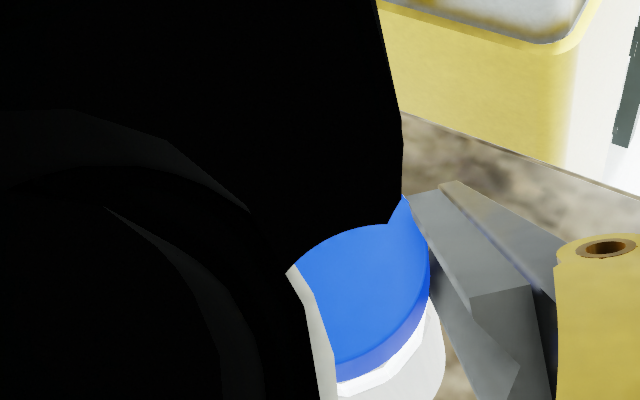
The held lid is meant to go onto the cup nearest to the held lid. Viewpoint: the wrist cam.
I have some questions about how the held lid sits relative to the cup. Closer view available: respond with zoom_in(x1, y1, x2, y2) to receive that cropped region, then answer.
zoom_in(150, 70, 480, 400)
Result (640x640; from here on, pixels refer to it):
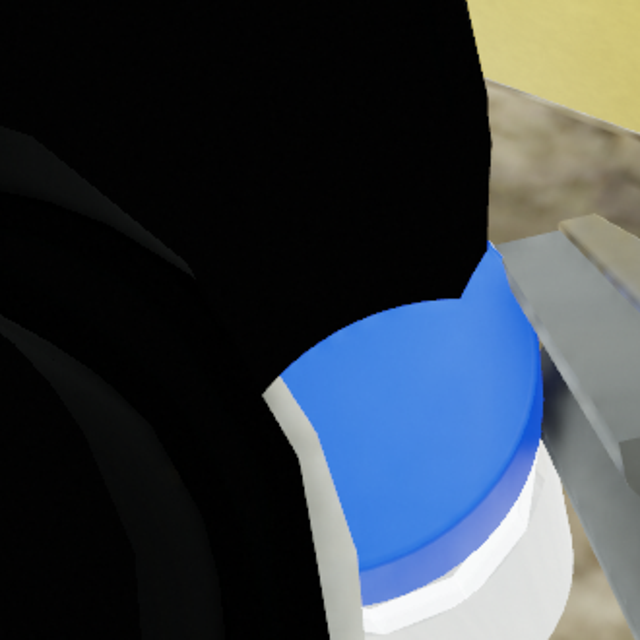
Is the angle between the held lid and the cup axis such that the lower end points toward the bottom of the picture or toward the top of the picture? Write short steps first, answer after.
Lower end at (332, 403)
10 mm back along its center line: (316, 362)
If it were straight, that would be at (308, 370)
The difference has a component of 7.4 px toward the top of the picture
At about 9.05 px/mm, that's 7.4 / 9.05 = 0.8 mm
Its upper end leans asin(0.8 / 10) = 5° that way, so its lower end points toward the bottom of the picture
=> Down
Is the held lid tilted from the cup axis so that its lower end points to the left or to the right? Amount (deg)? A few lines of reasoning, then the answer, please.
Lower end at (332, 403)
10 mm back along its center line: (316, 362)
If it were straight, that would be at (308, 370)
The difference has a component of 8.5 px to the right
At about 9.45 px/mm, that's 8.5 / 9.45 = 0.9 mm
Its upper end leans asin(0.9 / 10) = 5° that way, so its lower end points to the left
=> Left, 5°
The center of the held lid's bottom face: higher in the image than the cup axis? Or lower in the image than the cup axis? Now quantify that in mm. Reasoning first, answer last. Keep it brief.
Lower end at (332, 403), cup at (359, 447)
Gap along the axis ≈ 10.4 mm
Pushed straight on, it lands at (354, 434)
Its miss has a component of 13.3 px toward the top of the picture
Scale that way ≈ 8.27 px/mm
Offset = 13.3 / 8.27 = 1.6 mm
=> Higher, 1.6 mm
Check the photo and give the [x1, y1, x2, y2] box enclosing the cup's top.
[198, 293, 528, 618]
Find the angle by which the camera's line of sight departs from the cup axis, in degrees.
23°
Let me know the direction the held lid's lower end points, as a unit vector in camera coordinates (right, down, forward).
[0.16, 0.52, 0.84]
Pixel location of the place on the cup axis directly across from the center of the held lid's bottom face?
(337, 416)
